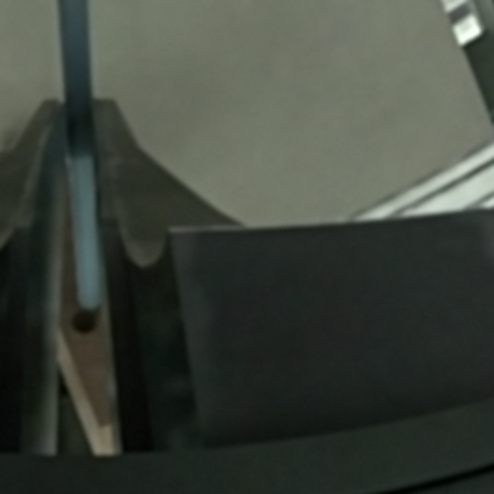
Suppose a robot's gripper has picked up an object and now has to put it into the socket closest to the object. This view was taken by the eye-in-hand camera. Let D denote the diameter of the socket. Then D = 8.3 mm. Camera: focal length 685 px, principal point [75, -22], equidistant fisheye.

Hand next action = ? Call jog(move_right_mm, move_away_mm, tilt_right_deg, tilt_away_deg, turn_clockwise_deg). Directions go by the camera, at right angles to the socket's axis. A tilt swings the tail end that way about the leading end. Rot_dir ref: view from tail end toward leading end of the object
jog(-2.2, -6.1, 0, 0, 0)
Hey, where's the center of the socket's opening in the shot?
[84, 322]
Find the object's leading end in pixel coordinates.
[90, 300]
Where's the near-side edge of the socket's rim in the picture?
[85, 334]
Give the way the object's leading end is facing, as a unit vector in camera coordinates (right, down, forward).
[0.04, 0.82, 0.58]
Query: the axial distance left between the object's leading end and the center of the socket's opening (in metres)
0.0029
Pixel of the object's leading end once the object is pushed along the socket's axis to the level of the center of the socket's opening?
[90, 304]
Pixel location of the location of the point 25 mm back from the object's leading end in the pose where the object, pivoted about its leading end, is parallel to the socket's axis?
[87, 258]
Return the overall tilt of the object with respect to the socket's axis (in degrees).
0
